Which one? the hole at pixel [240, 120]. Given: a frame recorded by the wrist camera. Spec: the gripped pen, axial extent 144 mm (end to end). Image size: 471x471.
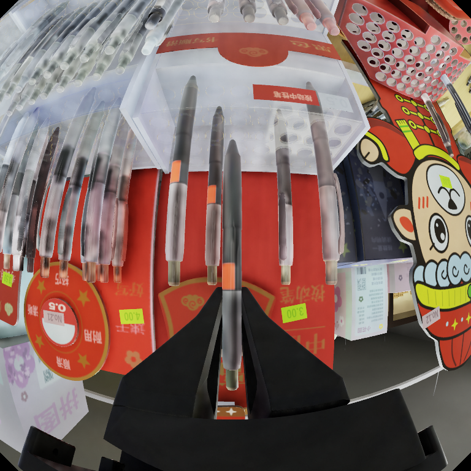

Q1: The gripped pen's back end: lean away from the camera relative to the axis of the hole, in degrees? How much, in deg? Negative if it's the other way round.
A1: -1

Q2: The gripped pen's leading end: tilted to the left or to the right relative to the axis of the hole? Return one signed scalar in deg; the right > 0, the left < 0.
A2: 0

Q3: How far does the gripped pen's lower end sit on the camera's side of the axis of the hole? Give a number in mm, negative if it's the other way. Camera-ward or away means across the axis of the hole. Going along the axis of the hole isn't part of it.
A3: -9.1

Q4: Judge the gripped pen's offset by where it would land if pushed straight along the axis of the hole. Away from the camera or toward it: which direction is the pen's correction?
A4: Toward the camera.
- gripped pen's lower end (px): (232, 140)
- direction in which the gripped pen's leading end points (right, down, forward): [0.00, -0.97, 0.24]
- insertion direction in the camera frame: [0.00, -0.98, 0.21]
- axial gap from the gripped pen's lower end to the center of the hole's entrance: 9.3 mm
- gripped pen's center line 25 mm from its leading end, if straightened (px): (232, 174)
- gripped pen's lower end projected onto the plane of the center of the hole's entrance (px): (232, 129)
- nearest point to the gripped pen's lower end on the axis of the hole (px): (240, 131)
